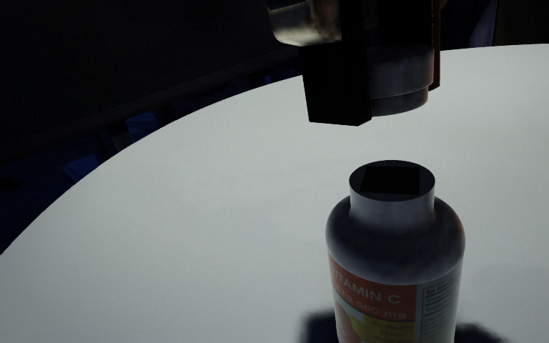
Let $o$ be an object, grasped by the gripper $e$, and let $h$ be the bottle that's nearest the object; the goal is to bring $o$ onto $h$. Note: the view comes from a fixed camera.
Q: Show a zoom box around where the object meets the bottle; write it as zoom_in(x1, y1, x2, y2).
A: zoom_in(260, 20, 500, 260)
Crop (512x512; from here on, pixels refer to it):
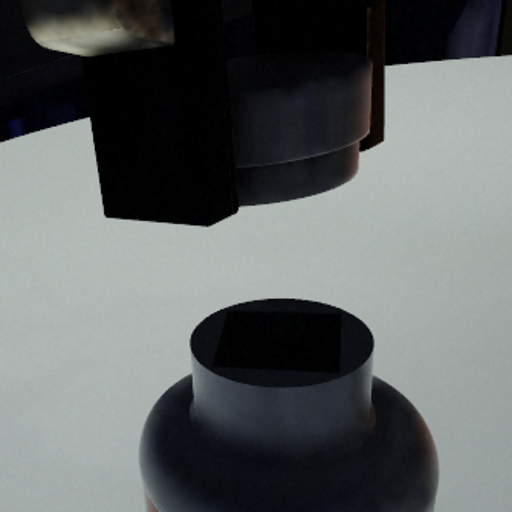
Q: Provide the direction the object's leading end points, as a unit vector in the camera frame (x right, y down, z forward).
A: [0.15, 0.90, 0.41]
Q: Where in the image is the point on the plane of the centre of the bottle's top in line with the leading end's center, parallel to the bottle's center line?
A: (248, 325)
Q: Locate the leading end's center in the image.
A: (243, 174)
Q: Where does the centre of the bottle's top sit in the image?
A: (278, 338)
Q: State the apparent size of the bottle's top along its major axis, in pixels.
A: 183 px
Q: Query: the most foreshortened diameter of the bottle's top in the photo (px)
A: 89 px
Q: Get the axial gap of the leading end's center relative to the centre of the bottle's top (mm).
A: 30 mm
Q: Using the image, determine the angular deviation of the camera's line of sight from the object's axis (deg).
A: 74.8°
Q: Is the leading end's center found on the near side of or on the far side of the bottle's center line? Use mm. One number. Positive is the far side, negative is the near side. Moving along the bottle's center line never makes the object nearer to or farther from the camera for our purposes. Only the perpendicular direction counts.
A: 5
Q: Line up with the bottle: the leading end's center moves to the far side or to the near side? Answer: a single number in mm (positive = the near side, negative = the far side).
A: 5
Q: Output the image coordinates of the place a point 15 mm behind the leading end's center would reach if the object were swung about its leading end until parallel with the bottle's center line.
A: (240, 86)
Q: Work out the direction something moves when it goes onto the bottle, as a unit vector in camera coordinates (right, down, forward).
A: [0.16, 0.87, 0.47]
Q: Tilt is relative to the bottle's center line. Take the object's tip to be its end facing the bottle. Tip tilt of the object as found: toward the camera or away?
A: As found, the tip is tilted 3.4° toward the camera.
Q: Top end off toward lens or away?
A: away
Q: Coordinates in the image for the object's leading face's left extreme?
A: (138, 182)
